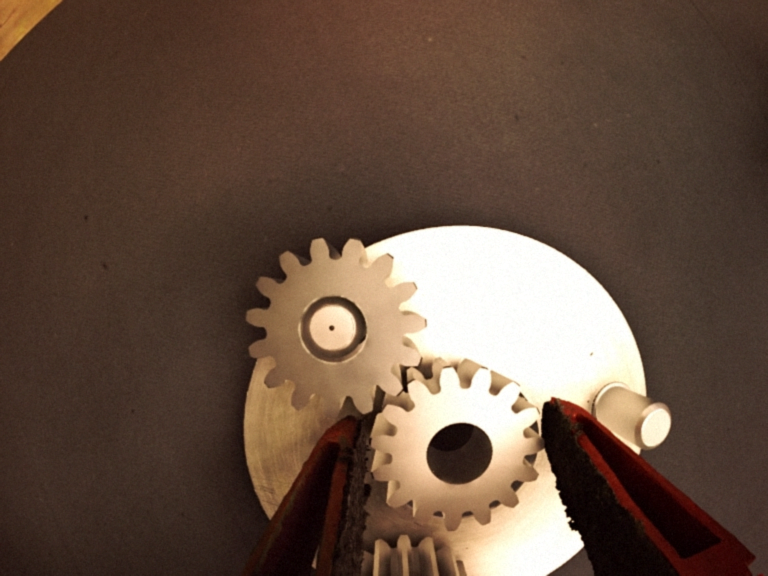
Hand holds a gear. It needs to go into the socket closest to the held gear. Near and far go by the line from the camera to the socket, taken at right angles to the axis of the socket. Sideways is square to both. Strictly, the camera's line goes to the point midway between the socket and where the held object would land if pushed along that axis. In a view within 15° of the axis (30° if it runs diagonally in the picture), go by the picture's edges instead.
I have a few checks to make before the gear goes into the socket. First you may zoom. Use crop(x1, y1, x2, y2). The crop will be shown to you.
crop(250, 166, 660, 576)
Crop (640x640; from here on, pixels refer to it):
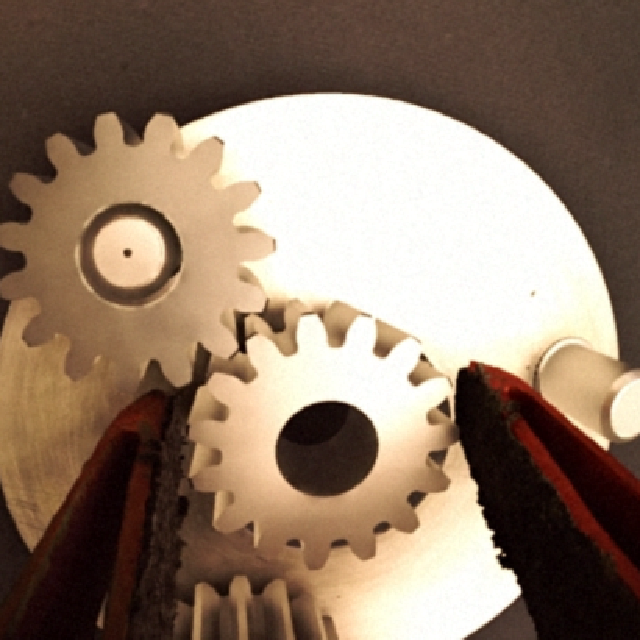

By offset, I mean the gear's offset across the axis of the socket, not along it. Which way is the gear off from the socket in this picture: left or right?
left

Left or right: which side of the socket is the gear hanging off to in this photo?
left

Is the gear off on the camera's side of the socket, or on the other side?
the camera's side

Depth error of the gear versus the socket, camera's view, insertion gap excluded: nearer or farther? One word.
nearer

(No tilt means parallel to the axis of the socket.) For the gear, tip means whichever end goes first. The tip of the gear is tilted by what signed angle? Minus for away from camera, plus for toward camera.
-5°

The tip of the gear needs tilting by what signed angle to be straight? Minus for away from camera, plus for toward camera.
+5°
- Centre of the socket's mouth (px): (329, 444)
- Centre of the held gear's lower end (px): (309, 407)
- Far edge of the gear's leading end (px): (350, 498)
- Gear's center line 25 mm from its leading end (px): (327, 449)
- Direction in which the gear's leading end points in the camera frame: [0.05, 0.09, 0.99]
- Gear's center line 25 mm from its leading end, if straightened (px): (333, 460)
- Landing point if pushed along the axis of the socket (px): (306, 401)
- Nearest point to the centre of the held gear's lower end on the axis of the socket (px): (333, 451)
